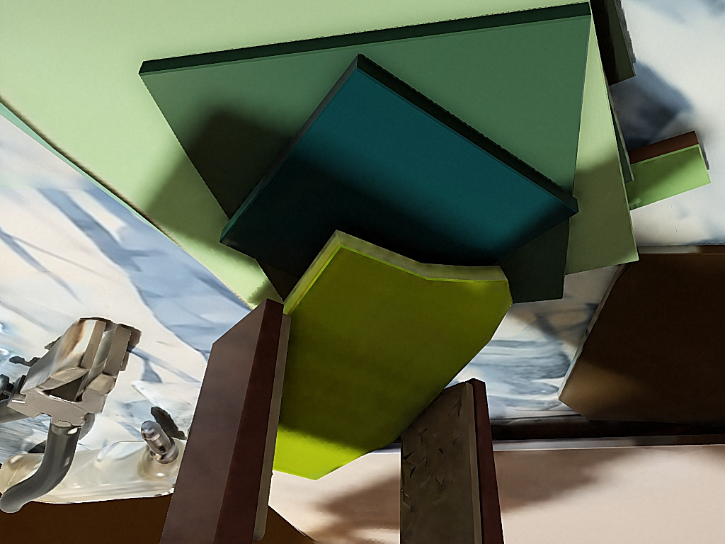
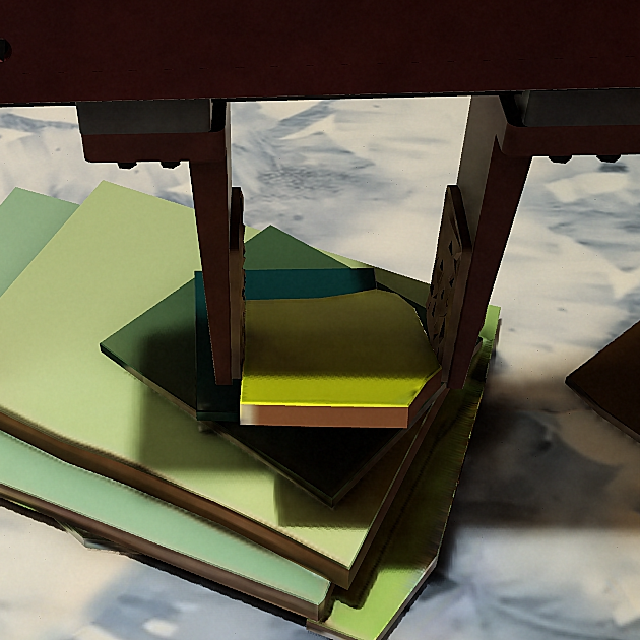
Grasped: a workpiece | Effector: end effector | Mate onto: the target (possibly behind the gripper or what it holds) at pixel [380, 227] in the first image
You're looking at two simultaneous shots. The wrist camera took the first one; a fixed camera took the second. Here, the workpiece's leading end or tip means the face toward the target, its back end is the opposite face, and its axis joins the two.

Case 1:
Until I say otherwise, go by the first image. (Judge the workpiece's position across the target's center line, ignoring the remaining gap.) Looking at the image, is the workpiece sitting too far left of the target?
Yes
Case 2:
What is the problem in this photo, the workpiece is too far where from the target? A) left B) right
A
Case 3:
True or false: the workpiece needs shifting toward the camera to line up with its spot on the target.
True
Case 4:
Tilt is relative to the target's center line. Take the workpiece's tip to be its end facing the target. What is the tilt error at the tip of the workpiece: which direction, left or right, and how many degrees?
Left, 13°
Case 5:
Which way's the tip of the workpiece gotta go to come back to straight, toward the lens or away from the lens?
Toward
